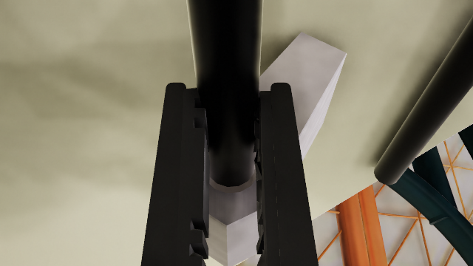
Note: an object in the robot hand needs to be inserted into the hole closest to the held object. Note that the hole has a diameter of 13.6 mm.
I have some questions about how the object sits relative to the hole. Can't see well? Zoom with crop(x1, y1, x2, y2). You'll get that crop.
crop(110, 20, 340, 250)
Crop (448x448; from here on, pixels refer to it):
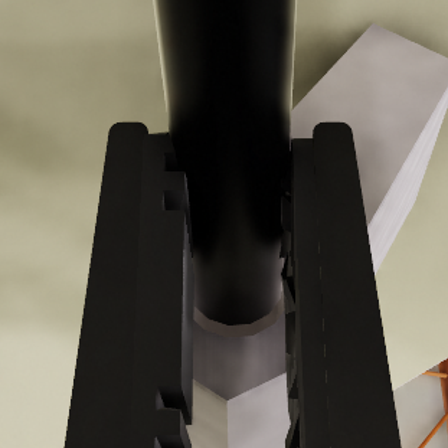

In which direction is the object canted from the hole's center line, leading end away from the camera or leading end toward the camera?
Toward

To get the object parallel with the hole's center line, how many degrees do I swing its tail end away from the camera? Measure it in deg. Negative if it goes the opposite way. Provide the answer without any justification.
-6
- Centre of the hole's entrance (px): (235, 286)
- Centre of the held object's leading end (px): (235, 284)
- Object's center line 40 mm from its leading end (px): (226, 26)
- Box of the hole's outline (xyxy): [181, 239, 289, 337]
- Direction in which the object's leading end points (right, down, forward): [0.01, 0.60, 0.80]
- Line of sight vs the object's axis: 32°
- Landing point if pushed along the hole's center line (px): (235, 287)
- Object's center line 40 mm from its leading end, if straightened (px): (235, 59)
